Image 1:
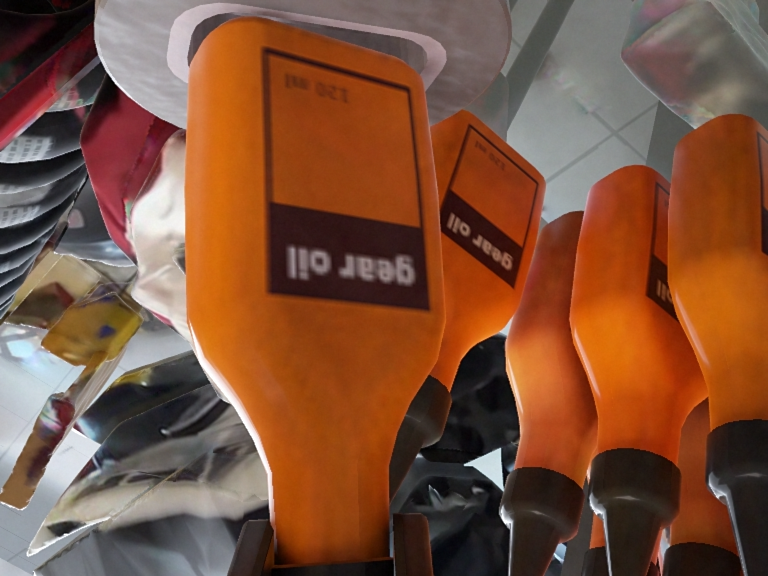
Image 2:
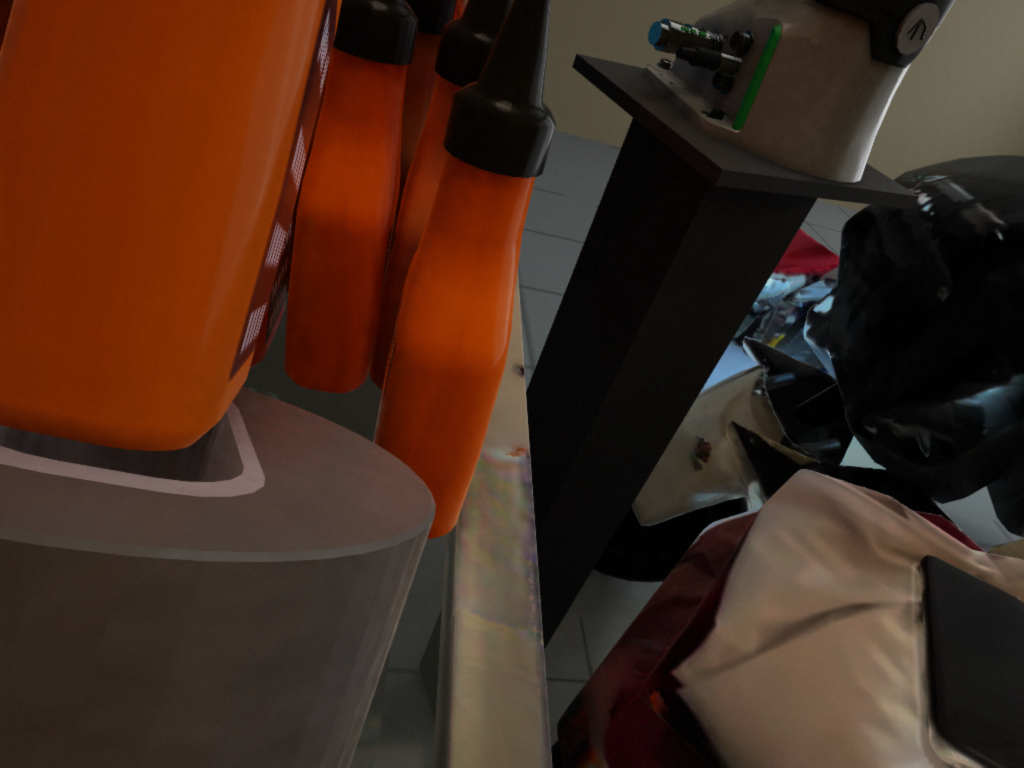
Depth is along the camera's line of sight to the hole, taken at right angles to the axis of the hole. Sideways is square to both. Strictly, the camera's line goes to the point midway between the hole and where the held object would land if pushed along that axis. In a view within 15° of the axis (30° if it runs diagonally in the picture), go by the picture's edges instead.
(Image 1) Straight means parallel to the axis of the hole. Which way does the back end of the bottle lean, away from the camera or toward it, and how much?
Toward the camera, 3 degrees.
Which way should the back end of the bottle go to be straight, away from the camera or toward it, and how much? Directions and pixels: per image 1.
Away from the camera, 3 degrees.
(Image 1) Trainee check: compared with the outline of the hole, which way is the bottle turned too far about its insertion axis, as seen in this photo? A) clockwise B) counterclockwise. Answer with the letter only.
A
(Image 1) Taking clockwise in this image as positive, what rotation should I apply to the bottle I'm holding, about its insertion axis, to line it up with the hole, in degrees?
-11°
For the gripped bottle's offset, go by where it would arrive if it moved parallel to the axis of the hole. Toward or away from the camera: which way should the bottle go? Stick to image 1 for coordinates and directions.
Away from the camera
